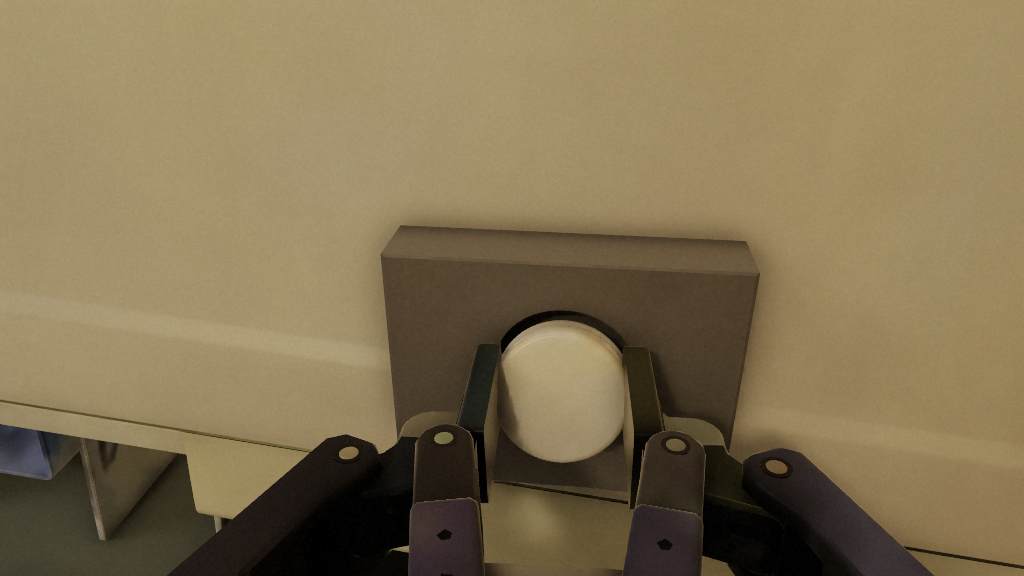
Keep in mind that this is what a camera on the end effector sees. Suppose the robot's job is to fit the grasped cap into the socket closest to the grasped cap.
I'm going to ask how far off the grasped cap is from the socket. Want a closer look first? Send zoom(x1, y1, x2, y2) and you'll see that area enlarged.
zoom(420, 210, 690, 480)
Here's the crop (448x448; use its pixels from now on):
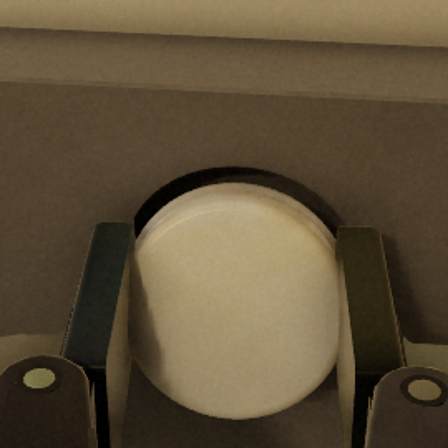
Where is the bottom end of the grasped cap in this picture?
(237, 289)
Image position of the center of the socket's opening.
(239, 264)
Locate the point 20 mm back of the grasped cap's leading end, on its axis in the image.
(234, 310)
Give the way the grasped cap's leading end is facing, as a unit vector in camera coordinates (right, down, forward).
[0.09, -0.02, 1.00]
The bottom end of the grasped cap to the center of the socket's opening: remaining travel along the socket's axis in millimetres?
8 mm
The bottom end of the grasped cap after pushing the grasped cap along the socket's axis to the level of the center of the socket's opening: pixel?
(239, 262)
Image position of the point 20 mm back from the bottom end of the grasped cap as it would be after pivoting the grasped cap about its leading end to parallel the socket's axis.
(229, 364)
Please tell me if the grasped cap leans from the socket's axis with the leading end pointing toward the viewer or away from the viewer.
Away
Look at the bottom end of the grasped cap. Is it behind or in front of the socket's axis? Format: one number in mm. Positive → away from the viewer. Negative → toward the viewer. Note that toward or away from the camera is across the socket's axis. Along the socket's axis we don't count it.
0
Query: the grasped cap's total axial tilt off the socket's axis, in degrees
26 degrees
